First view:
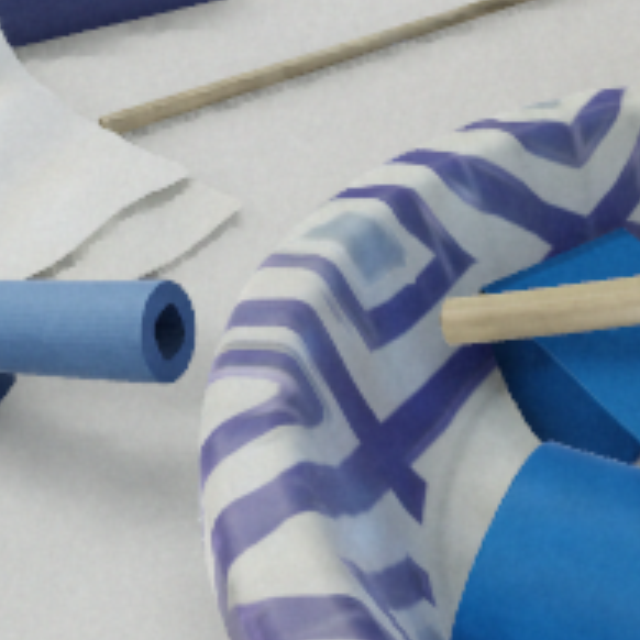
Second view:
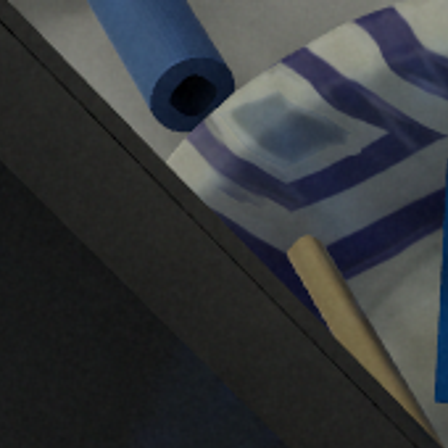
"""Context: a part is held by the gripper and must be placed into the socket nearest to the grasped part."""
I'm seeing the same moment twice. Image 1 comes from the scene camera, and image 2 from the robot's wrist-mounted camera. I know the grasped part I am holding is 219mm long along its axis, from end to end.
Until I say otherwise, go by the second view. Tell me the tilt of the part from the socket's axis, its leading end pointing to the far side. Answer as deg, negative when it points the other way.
+4.0
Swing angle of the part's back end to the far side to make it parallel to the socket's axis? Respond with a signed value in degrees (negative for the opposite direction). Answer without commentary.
+4.0
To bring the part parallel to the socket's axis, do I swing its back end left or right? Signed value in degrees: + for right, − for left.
+0.7
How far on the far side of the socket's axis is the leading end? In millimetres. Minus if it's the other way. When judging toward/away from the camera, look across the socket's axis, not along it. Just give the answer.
-0.6
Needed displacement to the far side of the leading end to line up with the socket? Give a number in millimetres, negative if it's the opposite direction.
+0.6
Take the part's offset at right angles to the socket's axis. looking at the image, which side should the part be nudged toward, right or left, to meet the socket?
left
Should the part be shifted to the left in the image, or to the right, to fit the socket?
It should be shifted to the left.
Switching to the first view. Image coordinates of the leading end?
x=446, y=322
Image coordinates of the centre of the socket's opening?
x=169, y=332
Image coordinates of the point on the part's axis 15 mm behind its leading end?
x=562, y=309
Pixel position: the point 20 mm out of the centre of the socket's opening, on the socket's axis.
x=298, y=333
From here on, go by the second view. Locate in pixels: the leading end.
x=304, y=249
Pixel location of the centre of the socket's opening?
x=193, y=95
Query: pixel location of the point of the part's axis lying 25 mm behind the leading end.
x=371, y=360
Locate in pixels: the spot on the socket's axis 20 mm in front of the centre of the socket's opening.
x=241, y=175
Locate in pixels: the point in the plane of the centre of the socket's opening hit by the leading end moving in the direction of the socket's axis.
x=204, y=86
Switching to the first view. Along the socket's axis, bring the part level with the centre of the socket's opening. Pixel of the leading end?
x=178, y=324
